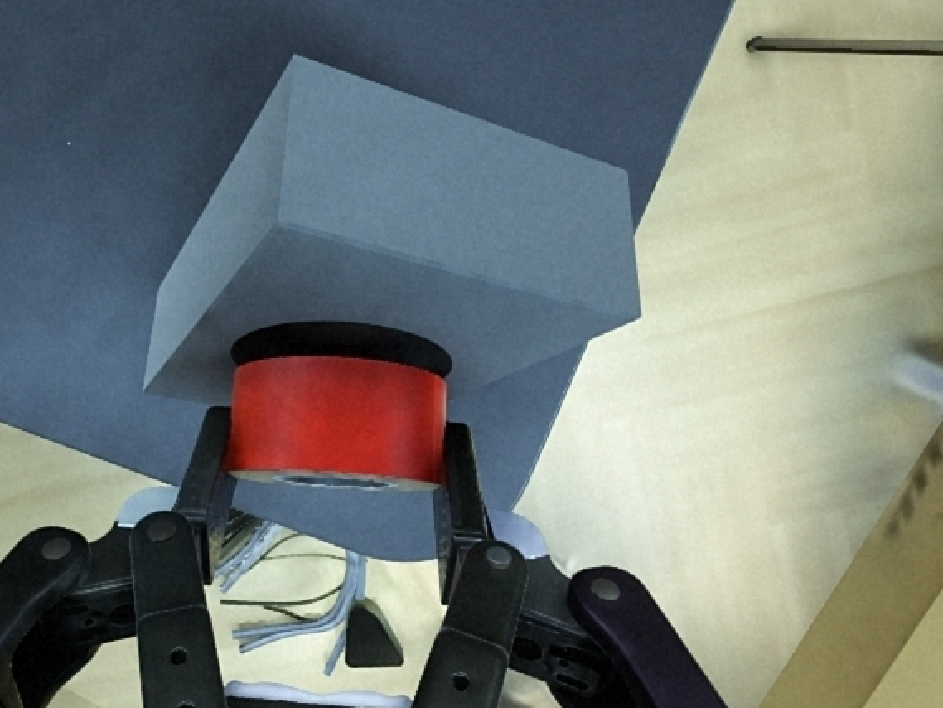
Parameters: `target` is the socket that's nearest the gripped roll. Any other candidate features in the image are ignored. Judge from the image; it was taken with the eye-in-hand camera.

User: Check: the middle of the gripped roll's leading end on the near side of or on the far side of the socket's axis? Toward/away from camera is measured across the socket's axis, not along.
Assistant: far side

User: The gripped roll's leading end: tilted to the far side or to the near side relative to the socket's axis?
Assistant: near side

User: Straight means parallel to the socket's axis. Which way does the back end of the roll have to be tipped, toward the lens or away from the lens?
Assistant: Toward the lens
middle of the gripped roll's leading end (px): [339, 380]
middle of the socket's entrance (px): [340, 363]
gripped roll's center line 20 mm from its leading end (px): [335, 462]
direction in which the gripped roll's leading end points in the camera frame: [0.06, -0.96, 0.27]
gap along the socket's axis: 2.7 mm
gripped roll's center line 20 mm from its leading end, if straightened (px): [335, 461]
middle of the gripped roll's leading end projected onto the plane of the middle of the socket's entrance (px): [340, 370]
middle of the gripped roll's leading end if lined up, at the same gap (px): [340, 373]
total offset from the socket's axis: 5.2 mm
